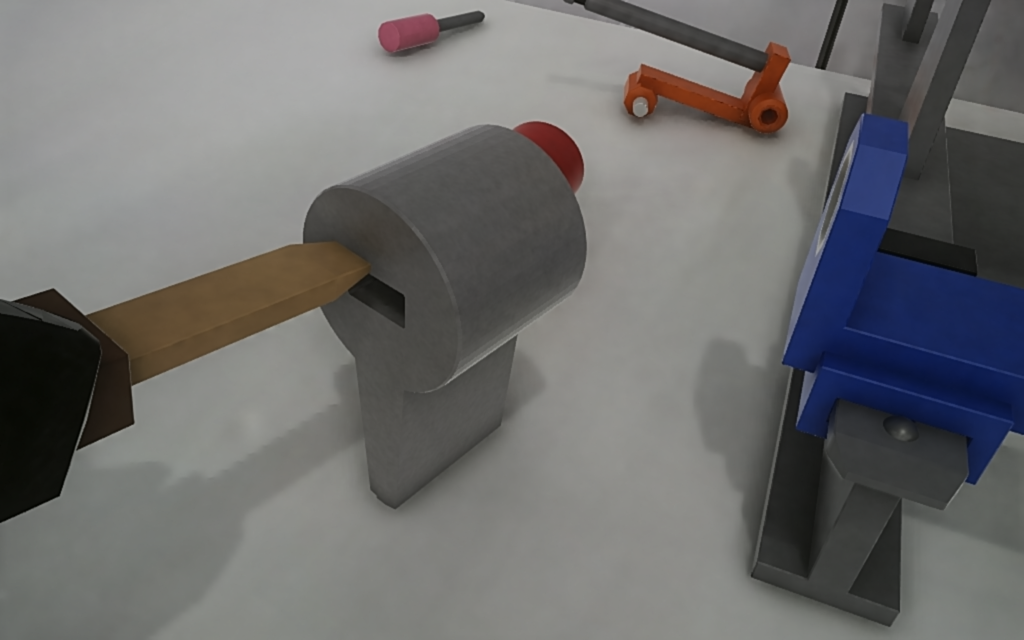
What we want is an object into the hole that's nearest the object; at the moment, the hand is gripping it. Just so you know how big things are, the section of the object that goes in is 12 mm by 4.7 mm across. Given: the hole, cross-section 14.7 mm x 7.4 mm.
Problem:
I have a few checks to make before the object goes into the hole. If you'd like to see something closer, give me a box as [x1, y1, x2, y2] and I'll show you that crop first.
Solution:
[90, 50, 470, 430]
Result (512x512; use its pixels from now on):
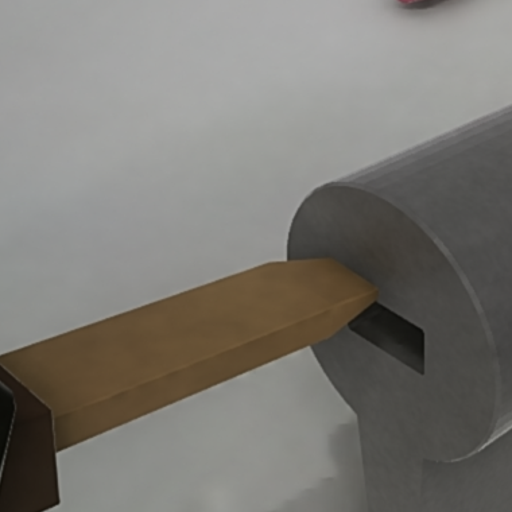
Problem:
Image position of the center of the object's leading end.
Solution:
(355, 277)
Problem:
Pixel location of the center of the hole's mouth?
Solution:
(384, 329)
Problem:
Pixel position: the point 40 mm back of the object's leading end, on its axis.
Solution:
(58, 391)
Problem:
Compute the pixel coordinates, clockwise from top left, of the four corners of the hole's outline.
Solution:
(345, 282), (424, 330), (424, 376), (347, 328)
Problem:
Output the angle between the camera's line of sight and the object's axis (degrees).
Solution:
53 deg
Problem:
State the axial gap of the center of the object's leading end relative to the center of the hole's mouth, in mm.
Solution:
2.2 mm
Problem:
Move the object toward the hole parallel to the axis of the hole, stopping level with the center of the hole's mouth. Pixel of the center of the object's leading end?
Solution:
(368, 271)
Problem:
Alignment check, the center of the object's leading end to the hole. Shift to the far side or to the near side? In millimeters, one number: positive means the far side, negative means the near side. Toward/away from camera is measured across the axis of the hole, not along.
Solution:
3.2
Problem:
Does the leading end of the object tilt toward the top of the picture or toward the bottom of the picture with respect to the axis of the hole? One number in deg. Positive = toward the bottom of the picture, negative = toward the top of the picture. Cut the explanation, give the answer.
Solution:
5
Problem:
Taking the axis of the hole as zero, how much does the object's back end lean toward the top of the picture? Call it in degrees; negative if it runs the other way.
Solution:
5
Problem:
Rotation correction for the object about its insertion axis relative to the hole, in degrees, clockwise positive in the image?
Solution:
-3
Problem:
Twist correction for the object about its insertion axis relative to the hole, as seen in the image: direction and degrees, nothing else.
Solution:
counterclockwise 3°
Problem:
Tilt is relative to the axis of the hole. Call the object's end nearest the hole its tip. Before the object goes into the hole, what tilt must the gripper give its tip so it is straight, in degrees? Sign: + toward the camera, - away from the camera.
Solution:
+5°
